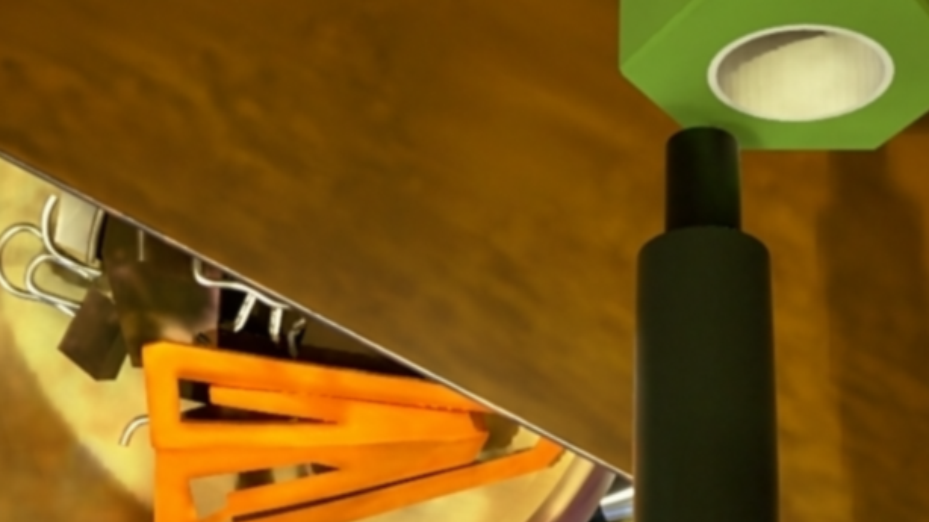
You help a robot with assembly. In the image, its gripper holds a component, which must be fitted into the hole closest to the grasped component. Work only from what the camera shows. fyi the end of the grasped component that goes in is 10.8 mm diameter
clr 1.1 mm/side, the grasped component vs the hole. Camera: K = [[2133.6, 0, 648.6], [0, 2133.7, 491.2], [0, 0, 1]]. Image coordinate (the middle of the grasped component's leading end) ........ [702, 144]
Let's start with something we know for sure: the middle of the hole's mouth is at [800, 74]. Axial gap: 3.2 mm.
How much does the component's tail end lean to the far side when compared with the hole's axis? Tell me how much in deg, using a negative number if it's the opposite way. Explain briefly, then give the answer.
If it were straight, the component would be seen about 61° from end-on
It's seen about 59° from end-on
Its tail end leans 61 - 59 = 2° to the near side, so its leading end points to the far side
Final answer: -2

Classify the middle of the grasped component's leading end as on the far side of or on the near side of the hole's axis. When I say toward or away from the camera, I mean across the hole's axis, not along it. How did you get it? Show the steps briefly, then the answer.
Leading end at [702, 144], hole at [800, 74]
Gap along the axis ≈ 3.2 mm
Pushed straight in, it lands at [702, 108]
Its miss has a component of 30.7 px to the far side
Scale that way ≈ 6.52 px/mm
Offset = 30.7 / 6.52 = 4.7 mm
Final answer: far side

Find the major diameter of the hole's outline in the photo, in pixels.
169

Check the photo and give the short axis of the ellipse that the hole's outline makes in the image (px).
87

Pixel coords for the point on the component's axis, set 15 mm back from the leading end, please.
[704, 315]

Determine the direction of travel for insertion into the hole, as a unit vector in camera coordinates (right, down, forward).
[0.00, -0.94, 0.33]

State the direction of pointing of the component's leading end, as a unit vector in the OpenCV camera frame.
[0.00, -0.93, 0.37]

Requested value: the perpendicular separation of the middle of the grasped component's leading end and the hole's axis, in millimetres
9.0
